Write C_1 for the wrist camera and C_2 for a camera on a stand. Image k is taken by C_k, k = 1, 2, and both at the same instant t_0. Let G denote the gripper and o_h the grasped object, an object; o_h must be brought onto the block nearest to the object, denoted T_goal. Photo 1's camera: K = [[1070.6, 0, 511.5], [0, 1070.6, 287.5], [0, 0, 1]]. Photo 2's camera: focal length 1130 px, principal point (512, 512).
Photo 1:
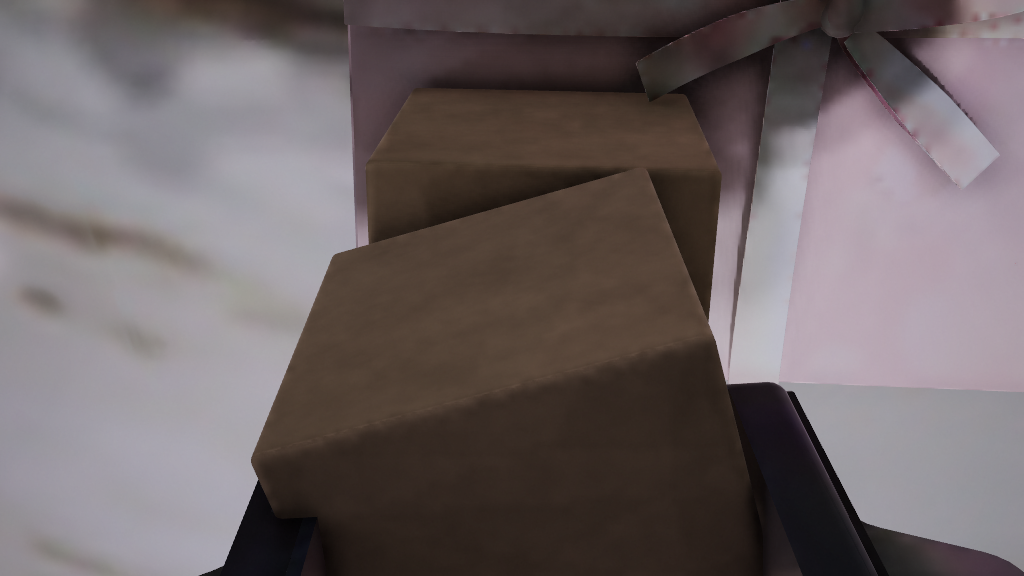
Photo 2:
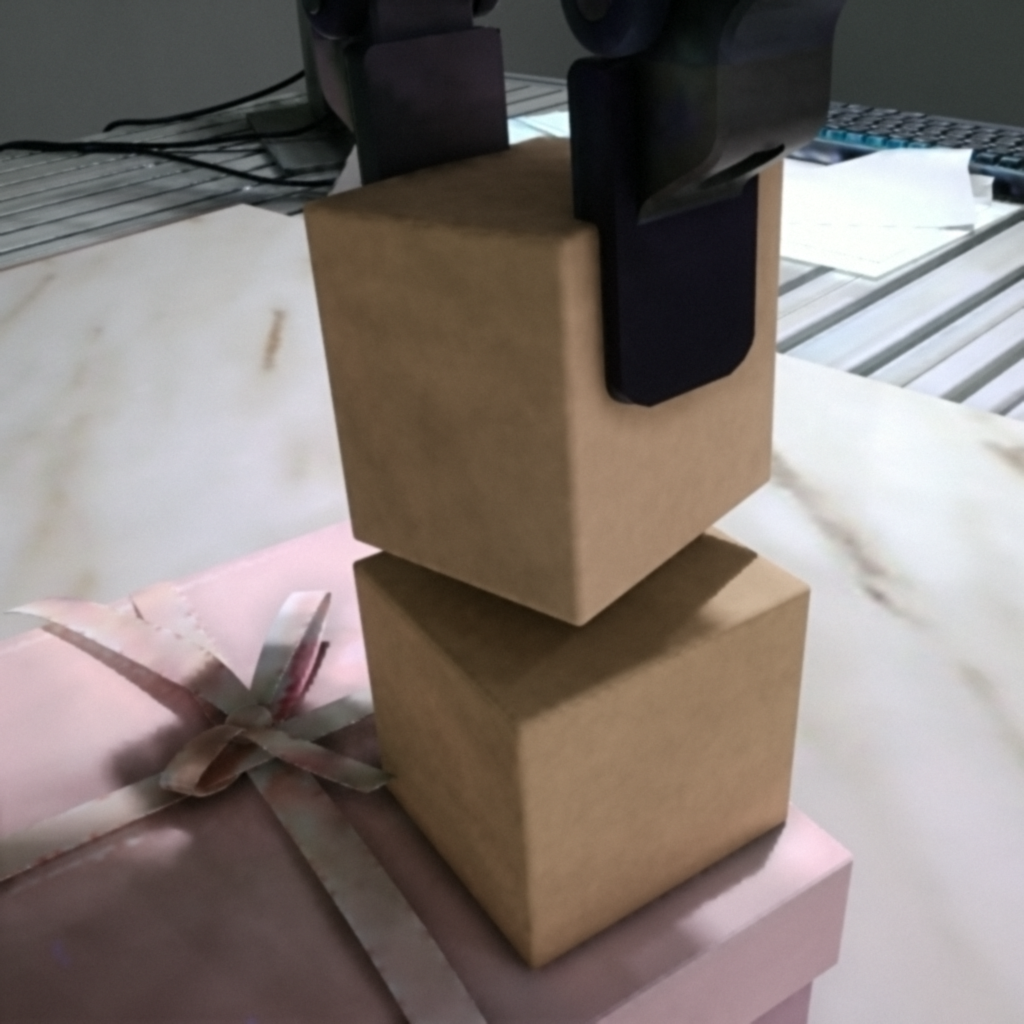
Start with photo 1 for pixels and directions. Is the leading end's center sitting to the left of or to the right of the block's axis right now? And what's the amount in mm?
right, 0.3 mm
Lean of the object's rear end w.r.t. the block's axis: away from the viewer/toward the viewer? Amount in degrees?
away, 1 degree
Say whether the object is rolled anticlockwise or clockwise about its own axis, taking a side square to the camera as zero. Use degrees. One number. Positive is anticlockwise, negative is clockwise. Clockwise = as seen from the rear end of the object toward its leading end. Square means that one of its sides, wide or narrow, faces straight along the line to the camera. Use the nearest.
13
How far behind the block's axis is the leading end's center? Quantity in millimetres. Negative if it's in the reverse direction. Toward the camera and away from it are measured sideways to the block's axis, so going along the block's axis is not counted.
-0.8
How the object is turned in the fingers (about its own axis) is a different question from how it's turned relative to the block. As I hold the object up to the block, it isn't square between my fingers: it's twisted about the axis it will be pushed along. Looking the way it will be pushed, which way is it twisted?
Counterclockwise
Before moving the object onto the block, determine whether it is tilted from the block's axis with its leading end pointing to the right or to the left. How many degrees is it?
left, 3 degrees
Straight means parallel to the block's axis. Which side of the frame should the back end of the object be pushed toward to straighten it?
Left
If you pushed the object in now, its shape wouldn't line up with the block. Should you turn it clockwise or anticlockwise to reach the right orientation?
Turn it clockwise.
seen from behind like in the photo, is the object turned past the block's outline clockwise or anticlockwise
anticlockwise
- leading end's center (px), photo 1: (538, 372)
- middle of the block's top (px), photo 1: (538, 342)
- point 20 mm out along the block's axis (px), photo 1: (533, 410)
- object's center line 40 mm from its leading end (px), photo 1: (548, 560)
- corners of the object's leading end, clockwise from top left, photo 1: (330, 253), (645, 163), (727, 481), (447, 550)
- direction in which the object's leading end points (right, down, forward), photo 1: [0.00, -0.40, 0.92]
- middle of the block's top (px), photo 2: (573, 571)
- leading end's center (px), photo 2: (566, 510)
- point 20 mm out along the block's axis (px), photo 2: (570, 456)
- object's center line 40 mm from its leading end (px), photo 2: (552, 242)
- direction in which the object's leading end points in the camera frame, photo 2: [0.07, 0.88, 0.46]
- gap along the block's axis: 11.0 mm
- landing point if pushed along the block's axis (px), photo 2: (568, 572)
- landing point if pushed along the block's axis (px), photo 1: (540, 337)
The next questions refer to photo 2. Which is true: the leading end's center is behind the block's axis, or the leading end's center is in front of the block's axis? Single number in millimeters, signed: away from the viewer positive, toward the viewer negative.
-0.2
